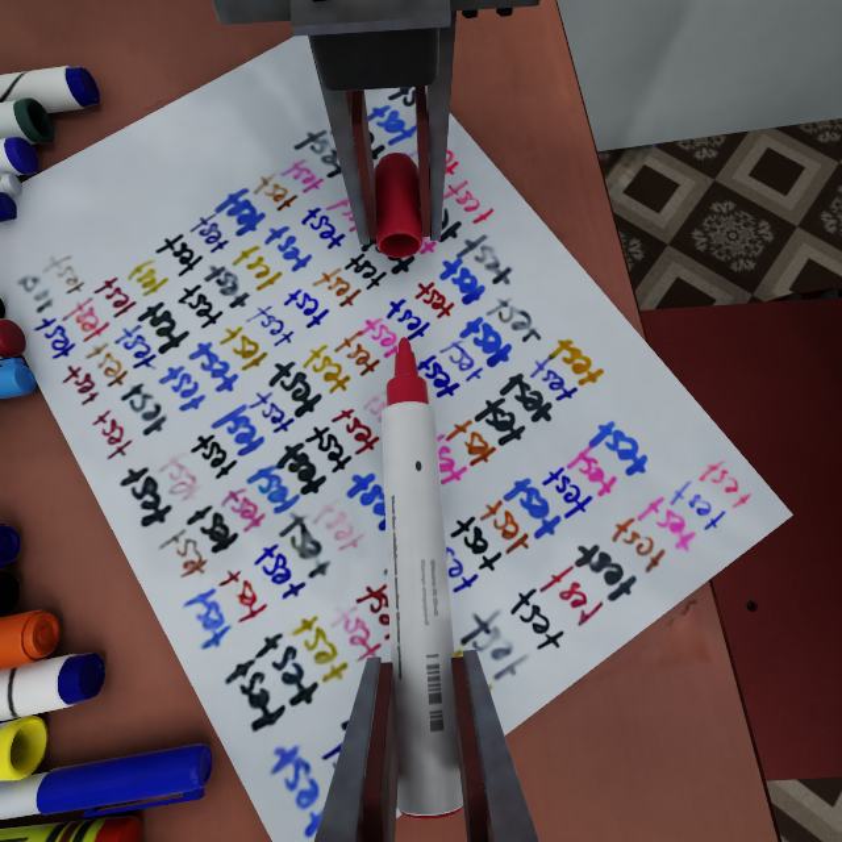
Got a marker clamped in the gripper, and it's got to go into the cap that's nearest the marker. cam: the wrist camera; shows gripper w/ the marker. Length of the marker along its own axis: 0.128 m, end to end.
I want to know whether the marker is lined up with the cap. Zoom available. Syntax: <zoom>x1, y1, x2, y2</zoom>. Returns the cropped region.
<zoom>250, 200, 510, 460</zoom>
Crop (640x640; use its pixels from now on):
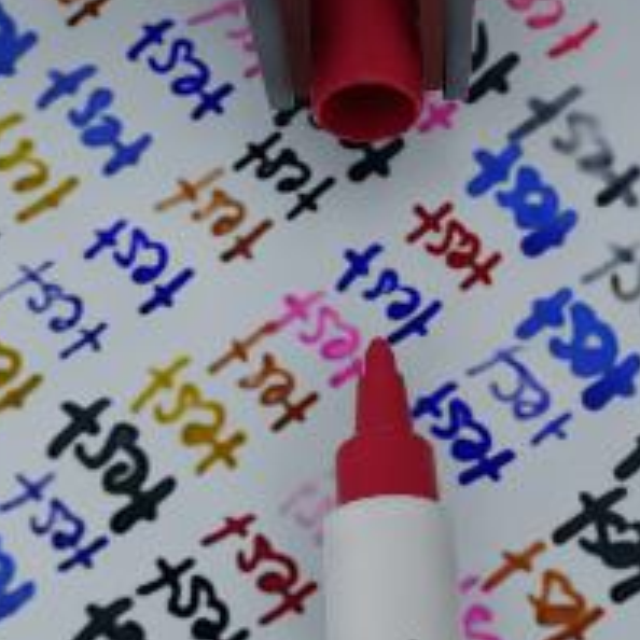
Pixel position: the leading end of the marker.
[378, 336]
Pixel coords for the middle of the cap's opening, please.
[368, 112]
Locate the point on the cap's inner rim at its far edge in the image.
[369, 138]
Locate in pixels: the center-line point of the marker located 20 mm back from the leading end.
[386, 471]
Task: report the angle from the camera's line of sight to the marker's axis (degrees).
58.8 deg
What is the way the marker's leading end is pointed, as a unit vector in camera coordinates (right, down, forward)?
[-0.06, -0.93, 0.37]
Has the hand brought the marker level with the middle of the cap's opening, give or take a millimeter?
no
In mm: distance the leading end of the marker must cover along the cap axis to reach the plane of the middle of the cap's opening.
36.6 mm
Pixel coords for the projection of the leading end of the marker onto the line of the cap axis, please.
[378, 348]
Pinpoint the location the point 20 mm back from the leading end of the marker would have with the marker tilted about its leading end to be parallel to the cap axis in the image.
[384, 479]
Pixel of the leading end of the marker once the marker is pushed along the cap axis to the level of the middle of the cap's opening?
[367, 94]
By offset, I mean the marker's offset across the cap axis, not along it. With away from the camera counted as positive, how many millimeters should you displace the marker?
4.2 mm
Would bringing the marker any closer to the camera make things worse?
Yes
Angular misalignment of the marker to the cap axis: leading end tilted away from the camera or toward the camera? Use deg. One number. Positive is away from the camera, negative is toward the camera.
8.0
